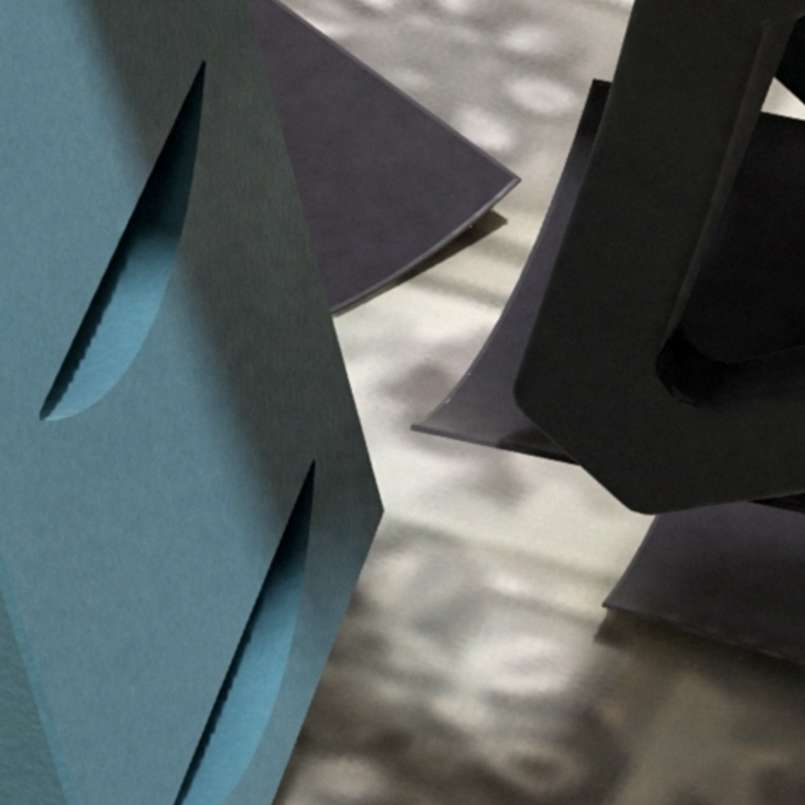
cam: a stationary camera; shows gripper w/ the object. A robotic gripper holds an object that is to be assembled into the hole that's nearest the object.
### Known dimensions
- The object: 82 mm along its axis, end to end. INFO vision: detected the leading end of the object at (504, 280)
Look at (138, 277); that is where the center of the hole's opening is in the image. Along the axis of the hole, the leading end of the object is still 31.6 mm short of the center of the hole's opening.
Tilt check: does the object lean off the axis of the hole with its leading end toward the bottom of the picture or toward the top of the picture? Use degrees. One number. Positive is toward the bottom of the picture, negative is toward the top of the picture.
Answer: -15
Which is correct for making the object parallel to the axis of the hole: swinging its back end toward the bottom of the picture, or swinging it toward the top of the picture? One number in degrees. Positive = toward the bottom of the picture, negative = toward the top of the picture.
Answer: -15
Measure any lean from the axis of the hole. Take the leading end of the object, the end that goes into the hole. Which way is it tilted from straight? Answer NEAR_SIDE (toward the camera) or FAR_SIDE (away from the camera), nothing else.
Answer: NEAR_SIDE
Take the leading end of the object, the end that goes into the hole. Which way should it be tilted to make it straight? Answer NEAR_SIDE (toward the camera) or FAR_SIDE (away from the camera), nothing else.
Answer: FAR_SIDE
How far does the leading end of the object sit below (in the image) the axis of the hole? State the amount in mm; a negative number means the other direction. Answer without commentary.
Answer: +2.0
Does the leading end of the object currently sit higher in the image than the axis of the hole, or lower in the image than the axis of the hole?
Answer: Lower
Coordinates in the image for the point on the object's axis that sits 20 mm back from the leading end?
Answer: (742, 328)
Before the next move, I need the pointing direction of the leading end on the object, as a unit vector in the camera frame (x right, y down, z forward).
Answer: [-0.94, -0.19, 0.28]
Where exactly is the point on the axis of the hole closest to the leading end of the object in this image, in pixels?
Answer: (502, 255)
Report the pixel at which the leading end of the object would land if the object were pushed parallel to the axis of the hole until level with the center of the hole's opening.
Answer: (139, 301)
